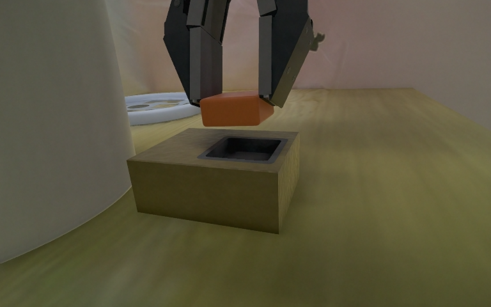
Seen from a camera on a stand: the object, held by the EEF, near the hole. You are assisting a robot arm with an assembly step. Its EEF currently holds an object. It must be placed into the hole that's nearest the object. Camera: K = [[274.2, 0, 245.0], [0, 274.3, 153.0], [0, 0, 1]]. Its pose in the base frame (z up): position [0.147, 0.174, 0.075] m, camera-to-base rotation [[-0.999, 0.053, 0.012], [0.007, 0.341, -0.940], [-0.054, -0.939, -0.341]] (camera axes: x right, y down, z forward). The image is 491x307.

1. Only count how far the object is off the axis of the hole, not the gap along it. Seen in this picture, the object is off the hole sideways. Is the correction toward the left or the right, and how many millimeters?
Toward the right, 1.8 mm
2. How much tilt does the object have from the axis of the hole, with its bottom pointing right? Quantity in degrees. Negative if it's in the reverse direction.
+2
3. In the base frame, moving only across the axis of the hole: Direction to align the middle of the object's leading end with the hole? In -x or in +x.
-x
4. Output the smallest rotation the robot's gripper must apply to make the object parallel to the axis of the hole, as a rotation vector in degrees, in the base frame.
[-3, -2, 0]
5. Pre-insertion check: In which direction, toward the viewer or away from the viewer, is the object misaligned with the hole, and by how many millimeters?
Away from the viewer, 4.6 mm
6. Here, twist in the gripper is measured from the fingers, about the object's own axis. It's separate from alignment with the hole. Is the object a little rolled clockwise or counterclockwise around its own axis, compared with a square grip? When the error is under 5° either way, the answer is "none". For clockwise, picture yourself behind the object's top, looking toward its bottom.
none
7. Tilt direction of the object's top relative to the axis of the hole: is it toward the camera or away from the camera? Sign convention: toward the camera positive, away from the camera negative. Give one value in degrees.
-3
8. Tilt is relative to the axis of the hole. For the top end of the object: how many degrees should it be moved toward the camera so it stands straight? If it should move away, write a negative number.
+3°
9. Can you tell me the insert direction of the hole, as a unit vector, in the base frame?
[0.00, 0.00, -1.00]
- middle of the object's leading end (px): [240, 120]
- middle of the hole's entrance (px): [245, 147]
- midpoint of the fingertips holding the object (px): [238, 101]
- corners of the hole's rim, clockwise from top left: [203, 156], [228, 137], [282, 140], [267, 161]
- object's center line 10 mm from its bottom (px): [238, 102]
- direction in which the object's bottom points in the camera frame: [0.10, 0.95, 0.30]
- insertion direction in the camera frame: [0.05, 0.94, 0.34]
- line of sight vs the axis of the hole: 71°
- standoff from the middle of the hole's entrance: 14.0 mm
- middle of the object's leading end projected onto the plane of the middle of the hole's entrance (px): [242, 145]
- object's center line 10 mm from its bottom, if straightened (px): [239, 102]
